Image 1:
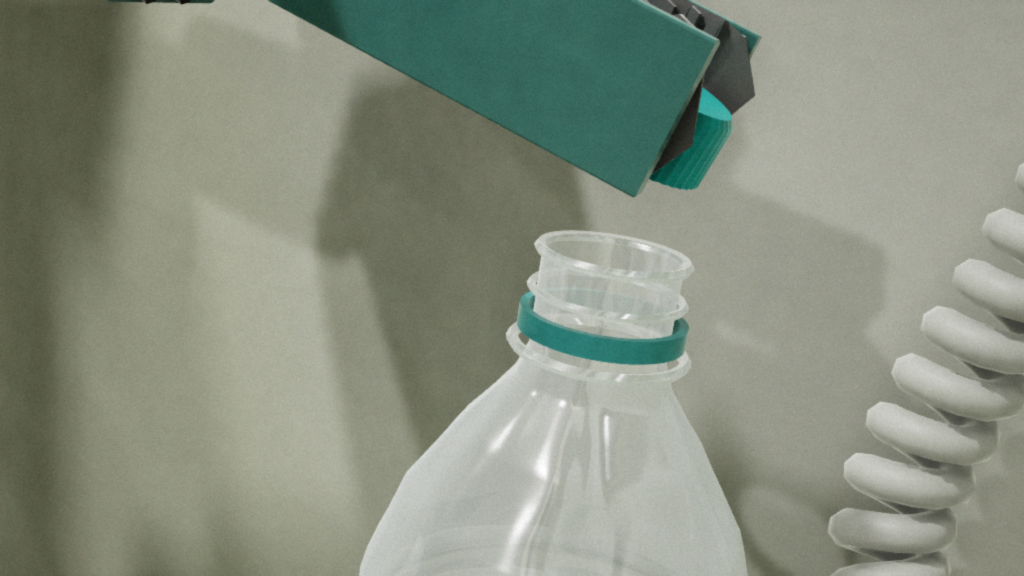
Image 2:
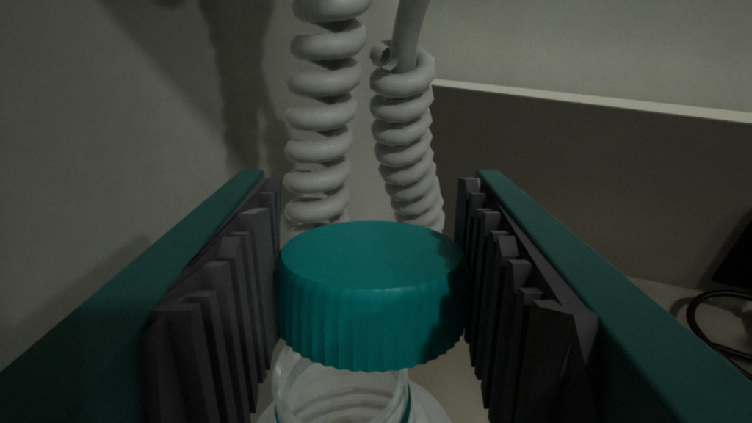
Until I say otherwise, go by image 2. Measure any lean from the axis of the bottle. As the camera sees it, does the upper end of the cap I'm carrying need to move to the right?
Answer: No
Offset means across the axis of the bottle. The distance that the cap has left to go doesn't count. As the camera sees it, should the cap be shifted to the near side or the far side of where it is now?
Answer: the far side
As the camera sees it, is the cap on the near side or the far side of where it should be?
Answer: the near side
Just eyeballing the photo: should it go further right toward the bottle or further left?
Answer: It should go further left.
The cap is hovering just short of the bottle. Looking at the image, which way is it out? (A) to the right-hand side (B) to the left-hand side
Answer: A
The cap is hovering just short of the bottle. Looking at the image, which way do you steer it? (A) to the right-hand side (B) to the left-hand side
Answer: B
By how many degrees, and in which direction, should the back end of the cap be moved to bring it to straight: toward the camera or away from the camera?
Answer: 22.3°, toward the camera
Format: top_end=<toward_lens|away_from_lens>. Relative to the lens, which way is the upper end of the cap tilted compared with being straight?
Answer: top_end=away_from_lens
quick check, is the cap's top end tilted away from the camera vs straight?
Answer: yes
